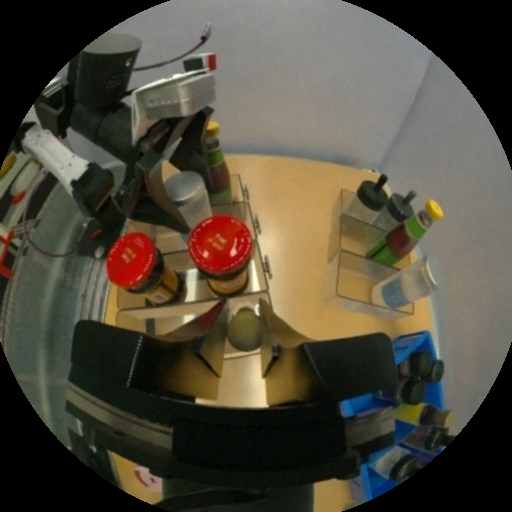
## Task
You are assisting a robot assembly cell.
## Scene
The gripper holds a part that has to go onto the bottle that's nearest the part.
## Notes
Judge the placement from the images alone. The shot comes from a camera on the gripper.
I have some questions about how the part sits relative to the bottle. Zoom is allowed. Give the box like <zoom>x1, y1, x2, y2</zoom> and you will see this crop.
<zoom>200, 280, 300, 380</zoom>
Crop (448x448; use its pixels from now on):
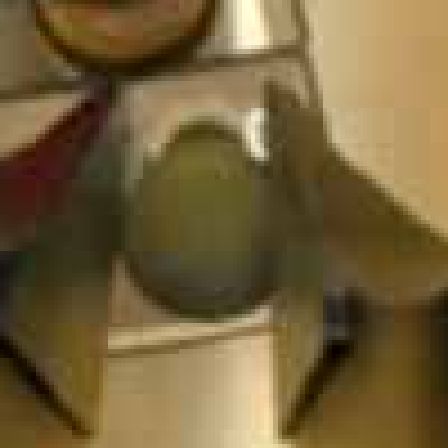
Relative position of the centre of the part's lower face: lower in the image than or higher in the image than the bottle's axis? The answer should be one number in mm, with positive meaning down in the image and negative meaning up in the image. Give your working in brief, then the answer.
Leading end at [210, 218], bottle at [205, 150]
Gap along the axis ≈ 7.1 mm
Pushed straight on, it lands at [210, 220]
Its miss has a component of 70.6 px down in the image
Scale that way ≈ 5.42 px/mm
Offset = 70.6 / 5.42 = 13.0 mm
So: 13.0
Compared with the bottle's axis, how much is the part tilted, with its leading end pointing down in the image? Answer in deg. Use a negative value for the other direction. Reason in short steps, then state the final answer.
Leading end at [210, 218]
10 mm back along its center line: [208, 229]
If it were straight, that would be at [211, 213]
The difference has a component of 15.1 px down in the image
At about 6.14 px/mm, that's 15.1 / 6.14 = 2.5 mm
Its tail end leans asin(2.5 / 10) = 14° that way, so its leading end points up in the image
So: -14
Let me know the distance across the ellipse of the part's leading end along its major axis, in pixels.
159 px
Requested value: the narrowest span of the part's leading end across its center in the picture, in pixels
151 px
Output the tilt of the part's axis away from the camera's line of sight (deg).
10°
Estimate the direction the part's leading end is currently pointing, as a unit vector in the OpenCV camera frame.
[-0.02, 0.21, 0.98]
